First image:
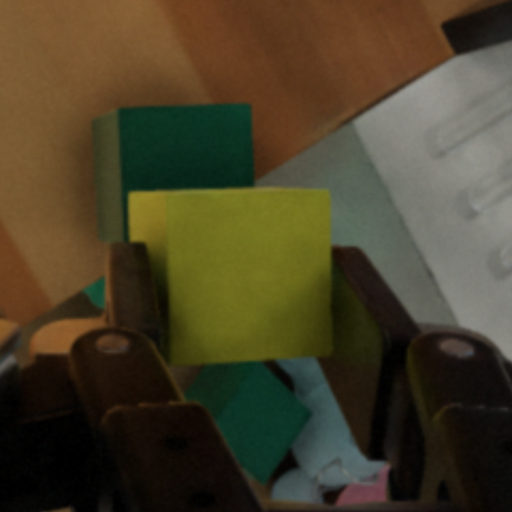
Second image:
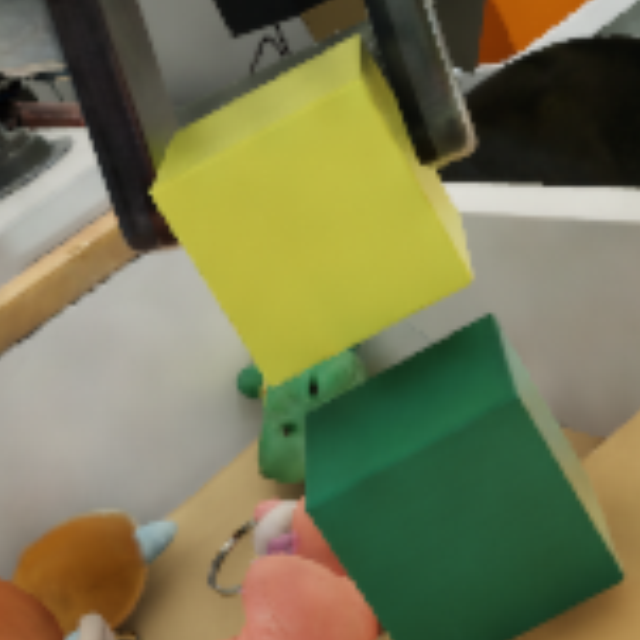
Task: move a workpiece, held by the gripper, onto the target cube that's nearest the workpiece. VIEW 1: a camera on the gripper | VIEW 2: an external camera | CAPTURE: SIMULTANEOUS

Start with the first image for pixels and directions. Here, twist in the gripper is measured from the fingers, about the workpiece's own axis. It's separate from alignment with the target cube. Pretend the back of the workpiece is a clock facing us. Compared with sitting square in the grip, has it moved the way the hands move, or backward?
It has moved backward, 2°.
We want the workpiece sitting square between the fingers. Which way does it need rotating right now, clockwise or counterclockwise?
It needs rotating clockwise, by 2°.
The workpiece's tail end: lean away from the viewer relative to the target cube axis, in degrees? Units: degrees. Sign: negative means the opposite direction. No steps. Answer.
-1
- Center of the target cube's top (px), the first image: (189, 174)
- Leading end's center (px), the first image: (200, 261)
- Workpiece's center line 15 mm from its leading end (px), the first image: (224, 268)
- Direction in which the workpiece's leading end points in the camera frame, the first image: [-0.20, -0.04, 0.98]
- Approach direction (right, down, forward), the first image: [-0.21, -0.02, 0.98]
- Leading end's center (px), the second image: (371, 299)
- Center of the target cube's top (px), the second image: (402, 404)
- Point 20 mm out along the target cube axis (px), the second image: (321, 273)
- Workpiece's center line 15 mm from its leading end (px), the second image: (315, 203)
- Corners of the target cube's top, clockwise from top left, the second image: (301, 413), (492, 308), (518, 393), (301, 511)
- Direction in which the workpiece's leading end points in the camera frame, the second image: [0.46, 0.82, 0.34]
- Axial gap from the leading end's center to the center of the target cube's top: 8 mm
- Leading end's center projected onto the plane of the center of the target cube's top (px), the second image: (402, 349)
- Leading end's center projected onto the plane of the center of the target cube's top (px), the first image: (188, 258)
